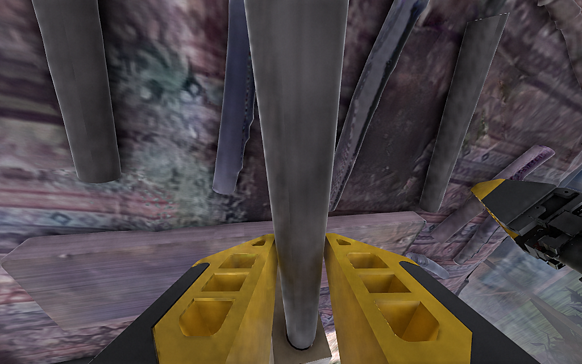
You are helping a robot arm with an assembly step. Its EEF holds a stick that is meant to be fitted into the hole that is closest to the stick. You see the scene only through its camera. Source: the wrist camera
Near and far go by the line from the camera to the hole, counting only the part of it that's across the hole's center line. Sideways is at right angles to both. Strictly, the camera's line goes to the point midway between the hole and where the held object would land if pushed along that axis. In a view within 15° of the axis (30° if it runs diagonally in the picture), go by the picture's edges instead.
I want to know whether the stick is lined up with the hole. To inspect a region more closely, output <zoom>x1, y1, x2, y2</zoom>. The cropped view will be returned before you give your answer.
<zoom>250, 224, 390, 364</zoom>
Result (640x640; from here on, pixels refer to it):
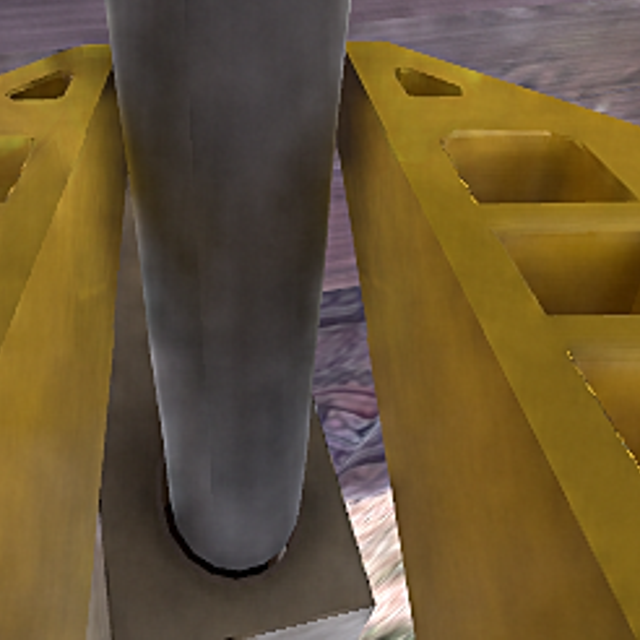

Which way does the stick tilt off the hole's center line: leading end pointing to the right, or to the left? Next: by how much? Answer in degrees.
right, 7 degrees

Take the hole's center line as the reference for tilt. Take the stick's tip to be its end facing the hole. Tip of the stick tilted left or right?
Right

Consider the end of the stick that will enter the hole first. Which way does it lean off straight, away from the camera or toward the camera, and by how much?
Away from the camera, 8°

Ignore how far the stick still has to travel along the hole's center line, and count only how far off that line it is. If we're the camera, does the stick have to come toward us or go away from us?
away from us

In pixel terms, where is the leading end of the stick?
(234,484)

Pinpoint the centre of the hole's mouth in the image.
(230,489)

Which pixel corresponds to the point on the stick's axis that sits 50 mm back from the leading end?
(232,347)

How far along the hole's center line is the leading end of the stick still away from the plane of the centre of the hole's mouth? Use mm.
6.2 mm

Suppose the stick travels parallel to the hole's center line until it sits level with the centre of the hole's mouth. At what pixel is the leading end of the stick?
(229,500)
